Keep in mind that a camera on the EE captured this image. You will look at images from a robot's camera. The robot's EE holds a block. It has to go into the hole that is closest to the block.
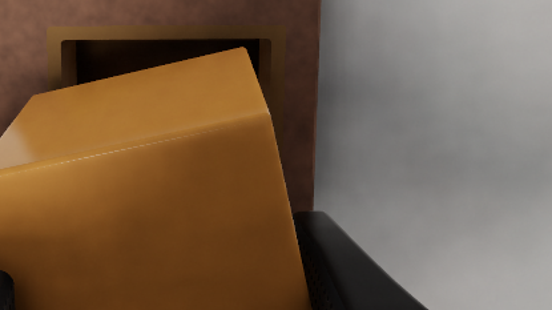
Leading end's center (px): (161, 171)
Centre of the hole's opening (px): (165, 141)
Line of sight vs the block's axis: 22°
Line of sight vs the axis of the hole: 15°
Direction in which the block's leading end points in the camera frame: [0.05, -0.25, 0.97]
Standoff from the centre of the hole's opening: 9.4 mm
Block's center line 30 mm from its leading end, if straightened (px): (157, 234)
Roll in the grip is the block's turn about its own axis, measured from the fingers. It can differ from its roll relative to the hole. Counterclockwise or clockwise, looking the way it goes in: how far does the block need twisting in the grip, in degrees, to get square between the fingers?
clockwise, 14 degrees
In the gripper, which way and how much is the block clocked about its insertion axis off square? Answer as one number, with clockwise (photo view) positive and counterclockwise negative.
-14°
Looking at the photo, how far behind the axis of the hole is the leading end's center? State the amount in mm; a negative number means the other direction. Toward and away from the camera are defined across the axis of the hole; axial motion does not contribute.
3.3
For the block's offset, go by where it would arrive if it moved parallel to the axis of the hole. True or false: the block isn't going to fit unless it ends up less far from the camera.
True
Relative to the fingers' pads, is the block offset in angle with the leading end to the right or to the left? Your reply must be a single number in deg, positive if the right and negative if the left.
2
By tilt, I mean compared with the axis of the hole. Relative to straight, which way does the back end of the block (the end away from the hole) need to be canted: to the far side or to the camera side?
Camera side
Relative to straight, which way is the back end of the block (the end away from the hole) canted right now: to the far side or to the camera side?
Far side
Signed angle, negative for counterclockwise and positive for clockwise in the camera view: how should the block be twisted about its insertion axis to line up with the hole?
13°
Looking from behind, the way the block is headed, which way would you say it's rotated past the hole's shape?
Counterclockwise.
